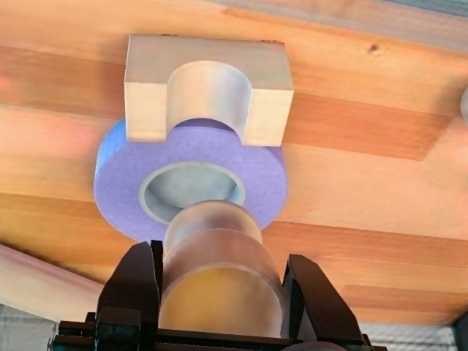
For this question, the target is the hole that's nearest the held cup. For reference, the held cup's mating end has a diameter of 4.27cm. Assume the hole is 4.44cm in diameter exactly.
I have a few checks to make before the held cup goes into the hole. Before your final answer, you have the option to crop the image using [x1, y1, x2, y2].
[60, 91, 320, 351]
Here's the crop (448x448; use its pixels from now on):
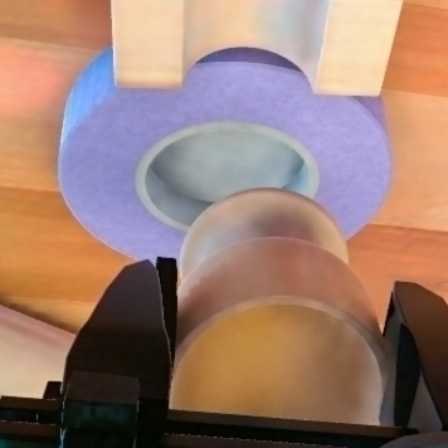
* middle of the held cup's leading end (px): (264, 263)
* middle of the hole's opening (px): (227, 183)
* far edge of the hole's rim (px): (230, 232)
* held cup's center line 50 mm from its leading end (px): (276, 379)
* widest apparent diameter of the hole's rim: 164 px
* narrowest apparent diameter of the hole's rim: 103 px
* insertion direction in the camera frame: [-0.06, -0.75, 0.66]
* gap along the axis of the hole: 26.4 mm
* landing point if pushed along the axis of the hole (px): (260, 182)
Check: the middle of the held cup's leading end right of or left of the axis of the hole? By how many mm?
right, 8.9 mm
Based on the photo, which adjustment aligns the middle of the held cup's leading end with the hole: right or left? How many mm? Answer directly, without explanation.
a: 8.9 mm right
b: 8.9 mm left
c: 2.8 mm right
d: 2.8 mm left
b
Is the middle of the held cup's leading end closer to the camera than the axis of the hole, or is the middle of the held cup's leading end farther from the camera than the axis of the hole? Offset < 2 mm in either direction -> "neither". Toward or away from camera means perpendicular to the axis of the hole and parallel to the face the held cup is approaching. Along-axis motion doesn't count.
neither
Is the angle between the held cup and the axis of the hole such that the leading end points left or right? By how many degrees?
left, 1°
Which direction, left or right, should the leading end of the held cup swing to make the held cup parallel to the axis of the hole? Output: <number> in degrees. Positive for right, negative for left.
1
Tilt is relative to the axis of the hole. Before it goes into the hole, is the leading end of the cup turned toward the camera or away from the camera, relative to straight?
away
